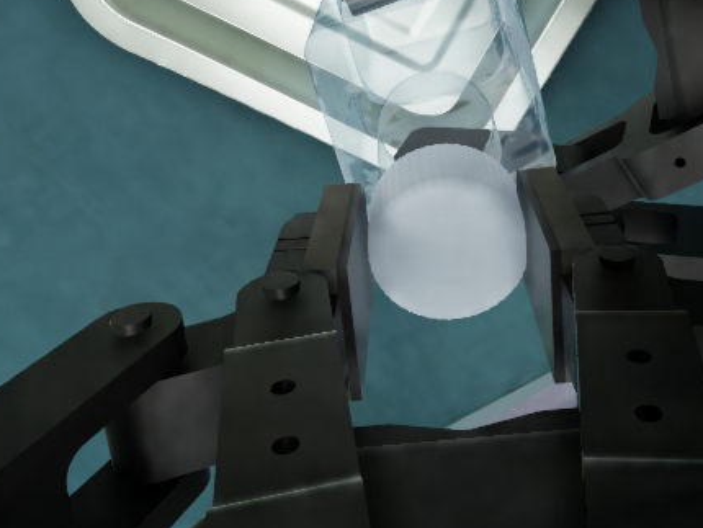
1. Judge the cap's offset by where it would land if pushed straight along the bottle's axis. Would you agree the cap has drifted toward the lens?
No
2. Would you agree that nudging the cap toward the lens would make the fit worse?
No
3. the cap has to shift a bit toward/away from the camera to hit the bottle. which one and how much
toward, 11.2 mm
